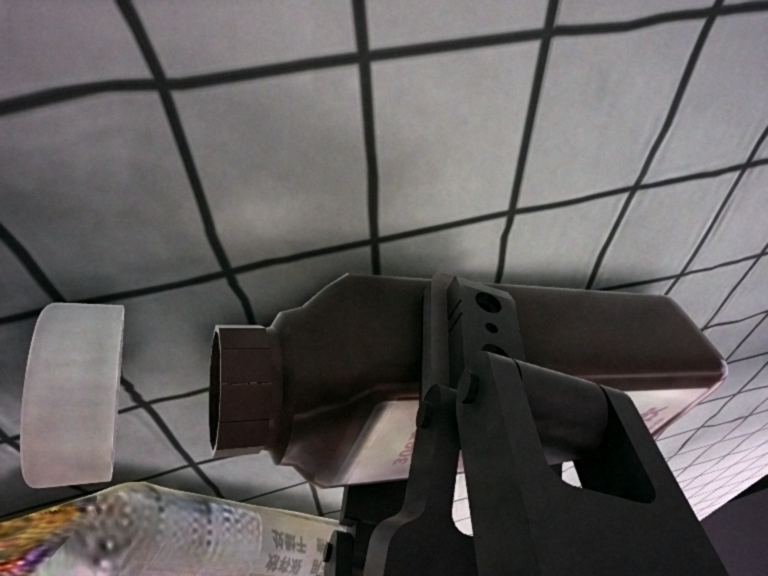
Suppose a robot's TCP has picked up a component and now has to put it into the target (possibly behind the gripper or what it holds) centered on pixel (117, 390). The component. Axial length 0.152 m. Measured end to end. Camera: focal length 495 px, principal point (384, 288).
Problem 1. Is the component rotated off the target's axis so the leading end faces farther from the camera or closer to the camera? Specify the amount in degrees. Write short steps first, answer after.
Leading end at (213, 389)
50 mm back along its center line: (398, 384)
If it were straight, that would be at (394, 384)
The difference has a component of 4.8 px closer to the camera
At about 1.65 px/mm, that's 4.8 / 1.65 = 2.9 mm
Its tail end leans asin(2.9 / 50) = 3° that way, so its leading end points farther from the camera
Answer: farther, 3°
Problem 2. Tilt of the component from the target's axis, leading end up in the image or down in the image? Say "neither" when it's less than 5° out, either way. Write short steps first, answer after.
Leading end at (213, 389)
50 mm back along its center line: (398, 384)
If it were straight, that would be at (394, 384)
The difference has a component of 0.2 px down in the image
At about 3.55 px/mm, that's 0.2 / 3.55 = 0.1 mm
Its tail end leans asin(0.1 / 50) = 0° that way
Answer: neither
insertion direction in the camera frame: [-0.89, -0.06, -0.45]
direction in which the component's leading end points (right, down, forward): [-0.92, -0.05, -0.40]
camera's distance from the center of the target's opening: 12.5 cm
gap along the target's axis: 20.6 mm
